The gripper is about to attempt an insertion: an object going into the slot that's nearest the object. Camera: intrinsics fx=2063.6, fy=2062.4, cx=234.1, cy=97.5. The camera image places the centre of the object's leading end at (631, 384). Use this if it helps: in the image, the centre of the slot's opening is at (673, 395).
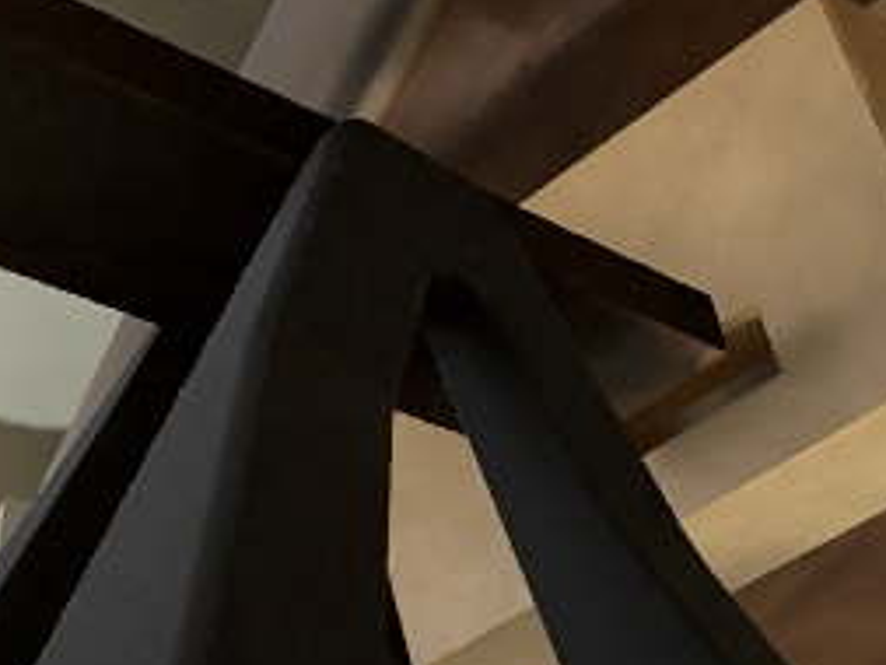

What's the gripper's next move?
Swing the object's tail end 5° down in the image and 6° towards the camera, pivoting on its leading end. Shift the object 2.1 mm away from the camera. Then slide it straight in.
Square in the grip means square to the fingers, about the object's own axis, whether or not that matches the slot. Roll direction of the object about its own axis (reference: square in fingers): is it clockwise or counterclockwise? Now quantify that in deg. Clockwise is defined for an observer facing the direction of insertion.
1° counterclockwise
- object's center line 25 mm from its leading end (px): (422, 297)
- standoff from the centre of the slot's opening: 8.6 mm
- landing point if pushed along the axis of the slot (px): (691, 401)
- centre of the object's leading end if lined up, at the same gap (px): (613, 378)
